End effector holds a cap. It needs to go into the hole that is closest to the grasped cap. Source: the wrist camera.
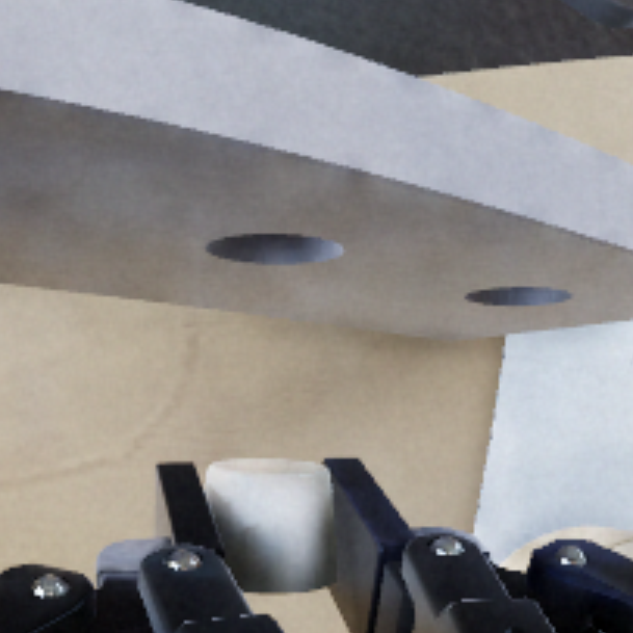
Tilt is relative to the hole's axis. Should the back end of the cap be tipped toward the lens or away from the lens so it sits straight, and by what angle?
Toward the lens, 6.1°
